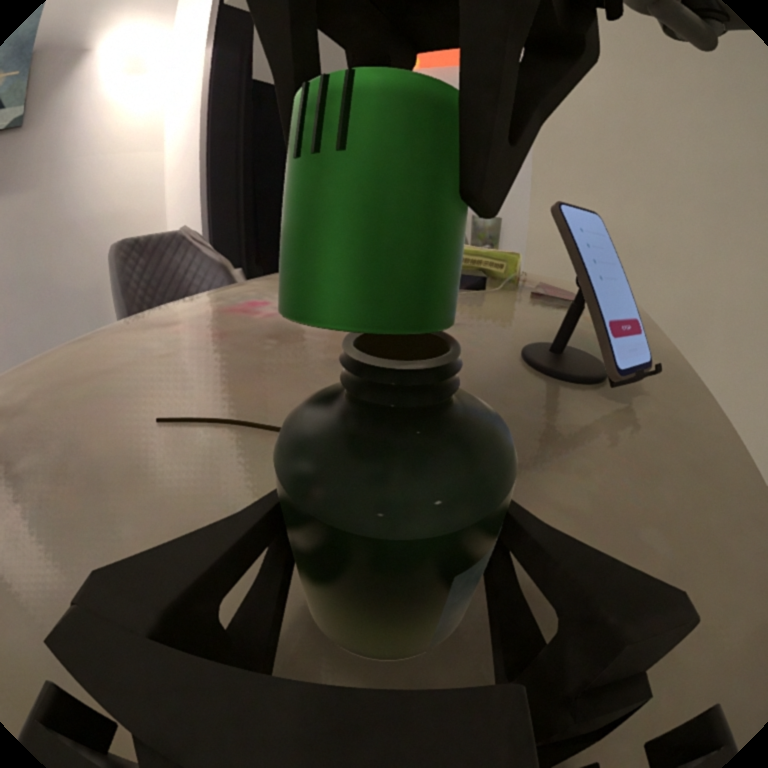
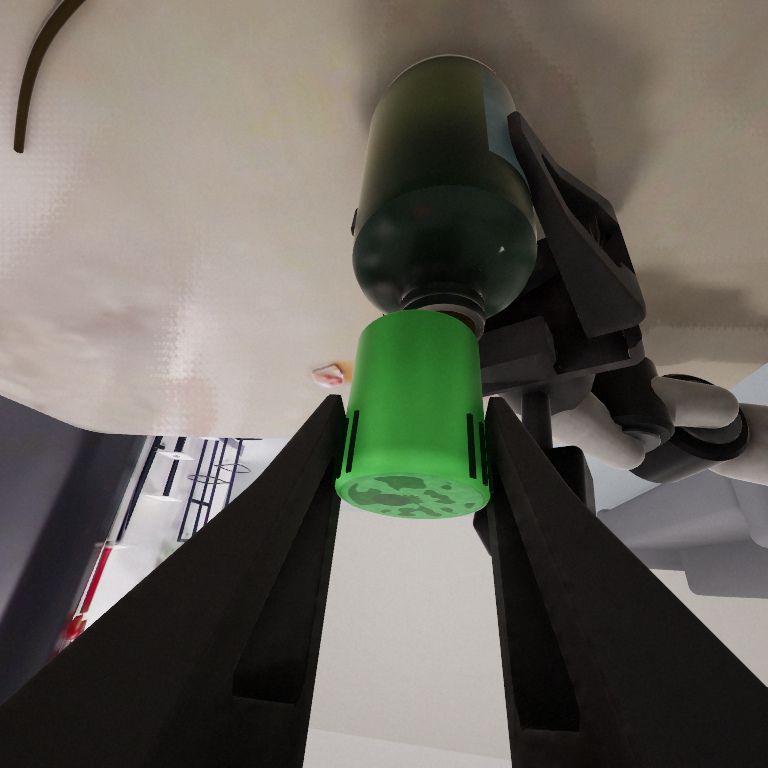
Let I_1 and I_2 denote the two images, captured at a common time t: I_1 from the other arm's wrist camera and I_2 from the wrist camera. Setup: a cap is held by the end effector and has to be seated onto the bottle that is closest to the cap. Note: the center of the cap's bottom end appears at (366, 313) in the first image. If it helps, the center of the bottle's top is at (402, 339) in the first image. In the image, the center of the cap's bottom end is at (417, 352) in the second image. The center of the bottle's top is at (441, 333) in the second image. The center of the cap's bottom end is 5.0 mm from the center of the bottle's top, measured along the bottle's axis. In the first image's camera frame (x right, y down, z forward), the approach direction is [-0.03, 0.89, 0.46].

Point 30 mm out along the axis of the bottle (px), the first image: (408, 193)
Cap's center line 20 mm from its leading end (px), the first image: (374, 218)
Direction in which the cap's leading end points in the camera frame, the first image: [-0.09, 0.93, 0.37]
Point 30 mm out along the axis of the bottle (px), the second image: (441, 426)
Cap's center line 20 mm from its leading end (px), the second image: (414, 408)
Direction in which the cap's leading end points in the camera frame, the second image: [0.08, -0.82, 0.56]
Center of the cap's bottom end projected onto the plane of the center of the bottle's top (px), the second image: (417, 338)
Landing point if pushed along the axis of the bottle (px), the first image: (366, 336)

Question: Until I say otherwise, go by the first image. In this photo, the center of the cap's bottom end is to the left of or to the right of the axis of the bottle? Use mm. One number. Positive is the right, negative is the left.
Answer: -7.6

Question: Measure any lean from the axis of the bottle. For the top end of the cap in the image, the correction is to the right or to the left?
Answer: left

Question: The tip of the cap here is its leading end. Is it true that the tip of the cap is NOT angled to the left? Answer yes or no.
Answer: no

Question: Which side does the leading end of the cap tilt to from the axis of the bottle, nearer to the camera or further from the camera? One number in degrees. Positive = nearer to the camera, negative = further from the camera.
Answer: 6

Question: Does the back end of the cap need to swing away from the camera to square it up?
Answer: No

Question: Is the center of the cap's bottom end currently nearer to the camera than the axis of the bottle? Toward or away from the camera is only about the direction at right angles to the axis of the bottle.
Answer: No

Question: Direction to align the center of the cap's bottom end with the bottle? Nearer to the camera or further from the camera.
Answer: Nearer

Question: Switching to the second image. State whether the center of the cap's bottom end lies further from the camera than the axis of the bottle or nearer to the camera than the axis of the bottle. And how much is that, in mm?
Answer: 2.7 mm further
